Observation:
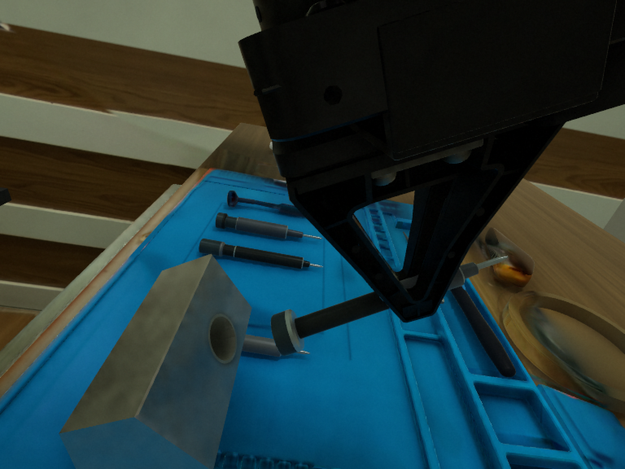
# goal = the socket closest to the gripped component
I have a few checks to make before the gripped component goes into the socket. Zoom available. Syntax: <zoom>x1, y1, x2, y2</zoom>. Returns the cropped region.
<zoom>200, 199, 470, 469</zoom>
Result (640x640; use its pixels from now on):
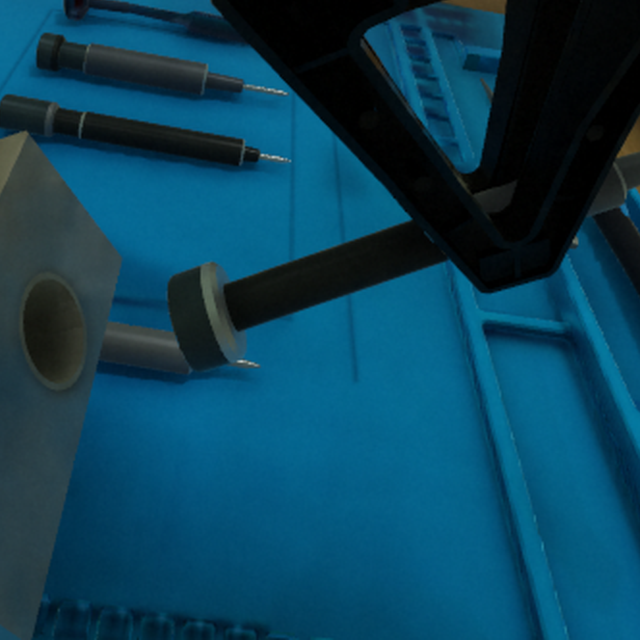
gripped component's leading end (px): [183, 324]
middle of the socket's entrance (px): [55, 329]
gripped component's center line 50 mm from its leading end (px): [456, 230]
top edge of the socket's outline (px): [46, 278]
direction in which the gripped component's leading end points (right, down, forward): [-0.94, 0.34, 0.04]
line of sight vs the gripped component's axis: 76°
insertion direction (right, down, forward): [-0.92, 0.31, 0.23]
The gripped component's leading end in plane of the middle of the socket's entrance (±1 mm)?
no
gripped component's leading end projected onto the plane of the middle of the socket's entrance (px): [63, 355]
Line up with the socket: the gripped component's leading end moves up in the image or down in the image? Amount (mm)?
up, 5 mm
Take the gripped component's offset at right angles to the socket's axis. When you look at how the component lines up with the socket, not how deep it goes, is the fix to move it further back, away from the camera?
No
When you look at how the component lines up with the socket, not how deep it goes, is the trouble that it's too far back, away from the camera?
Yes
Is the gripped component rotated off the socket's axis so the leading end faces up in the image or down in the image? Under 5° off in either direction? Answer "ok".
ok
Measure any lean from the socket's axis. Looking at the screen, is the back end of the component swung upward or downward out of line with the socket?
upward
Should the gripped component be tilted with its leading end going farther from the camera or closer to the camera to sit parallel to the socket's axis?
farther
